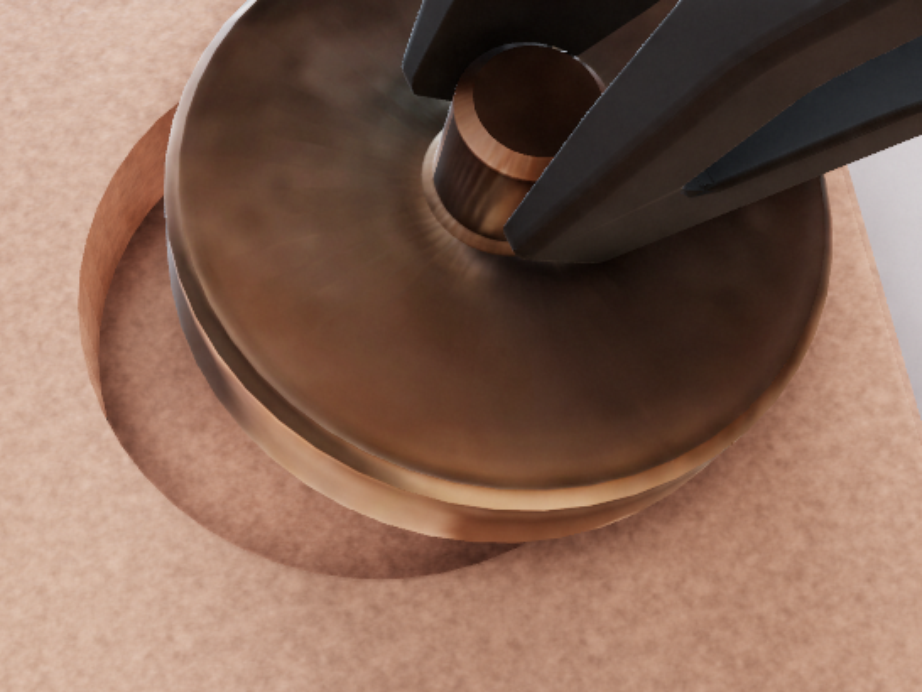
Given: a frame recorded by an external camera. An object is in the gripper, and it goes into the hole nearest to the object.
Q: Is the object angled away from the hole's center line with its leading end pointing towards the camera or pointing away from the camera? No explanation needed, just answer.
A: Towards

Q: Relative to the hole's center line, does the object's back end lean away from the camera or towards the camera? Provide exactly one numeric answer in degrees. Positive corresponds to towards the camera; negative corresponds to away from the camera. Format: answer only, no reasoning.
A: -3

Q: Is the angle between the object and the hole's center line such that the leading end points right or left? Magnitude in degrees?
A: Left, 3 degrees

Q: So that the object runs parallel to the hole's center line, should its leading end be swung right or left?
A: Right

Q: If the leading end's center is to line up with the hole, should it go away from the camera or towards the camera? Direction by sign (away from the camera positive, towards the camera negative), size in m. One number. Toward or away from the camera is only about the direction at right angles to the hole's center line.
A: -0.004

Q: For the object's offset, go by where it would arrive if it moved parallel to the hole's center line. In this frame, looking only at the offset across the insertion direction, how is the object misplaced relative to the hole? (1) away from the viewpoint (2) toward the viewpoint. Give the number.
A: 1

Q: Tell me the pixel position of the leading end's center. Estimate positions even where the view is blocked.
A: (476,249)

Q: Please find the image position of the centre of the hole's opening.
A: (372,290)

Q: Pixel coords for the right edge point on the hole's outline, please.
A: (666,355)

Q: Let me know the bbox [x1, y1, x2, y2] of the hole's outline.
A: [79, 37, 669, 578]

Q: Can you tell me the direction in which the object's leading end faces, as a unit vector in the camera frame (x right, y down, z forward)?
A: [-0.05, 0.31, 0.95]

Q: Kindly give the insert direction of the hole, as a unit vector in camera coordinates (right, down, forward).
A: [0.01, 0.28, 0.96]

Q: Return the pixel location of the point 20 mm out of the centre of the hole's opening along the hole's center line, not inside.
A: (385,205)

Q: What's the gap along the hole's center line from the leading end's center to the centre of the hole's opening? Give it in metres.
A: 0.008 m

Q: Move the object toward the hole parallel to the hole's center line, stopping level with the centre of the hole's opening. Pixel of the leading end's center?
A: (466,280)
